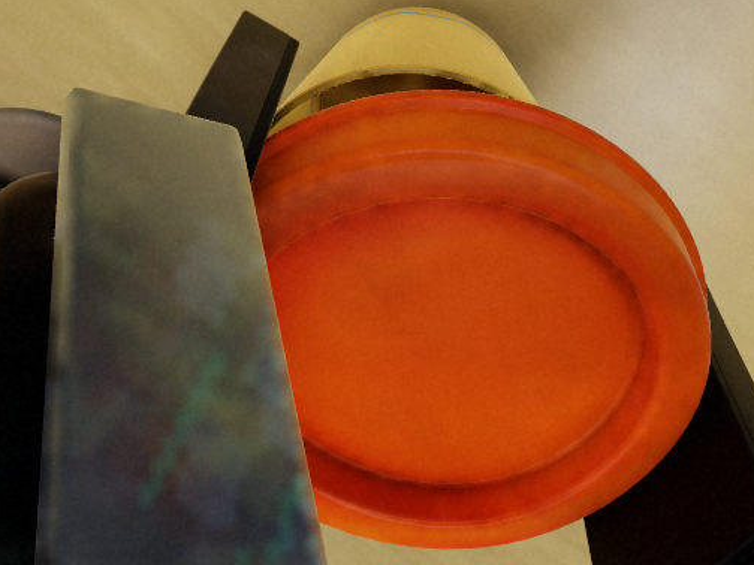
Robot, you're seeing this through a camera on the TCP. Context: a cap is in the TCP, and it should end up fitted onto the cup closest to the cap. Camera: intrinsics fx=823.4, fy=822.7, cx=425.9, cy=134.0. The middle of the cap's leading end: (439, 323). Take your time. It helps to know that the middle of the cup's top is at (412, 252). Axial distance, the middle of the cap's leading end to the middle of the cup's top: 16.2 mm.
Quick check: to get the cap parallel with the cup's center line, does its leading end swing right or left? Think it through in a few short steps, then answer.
Leading end at (439, 323)
10 mm back along its center line: (442, 402)
If it were straight, that would be at (447, 384)
The difference has a component of 6.1 px left
At about 11.24 px/mm, that's 6.1 / 11.24 = 0.5 mm
Its tail end leans asin(0.5 / 10) = 3° that way, so its leading end points right
Answer: left
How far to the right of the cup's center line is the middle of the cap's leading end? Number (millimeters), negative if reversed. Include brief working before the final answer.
Leading end at (439, 323), cup at (412, 252)
Gap along the axis ≈ 16.2 mm
Pushed straight on, it lands at (429, 251)
Its miss has a component of 16.9 px right
Scale that way ≈ 8.43 px/mm
Offset = 16.9 / 8.43 = 2.0 mm
Answer: 2.0
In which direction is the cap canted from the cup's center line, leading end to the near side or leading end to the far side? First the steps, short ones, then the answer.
Leading end at (439, 323)
10 mm back along its center line: (442, 402)
If it were straight, that would be at (447, 384)
The difference has a component of 19.0 px to the far side
At about 9.52 px/mm, that's 19.0 / 9.52 = 2.0 mm
Its tail end leans asin(2.0 / 10) = 12° that way, so its leading end points to the near side
Answer: near side
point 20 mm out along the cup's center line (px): (421, 346)
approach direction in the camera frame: [-0.06, -0.31, 0.95]
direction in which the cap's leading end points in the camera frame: [-0.02, -0.50, 0.86]
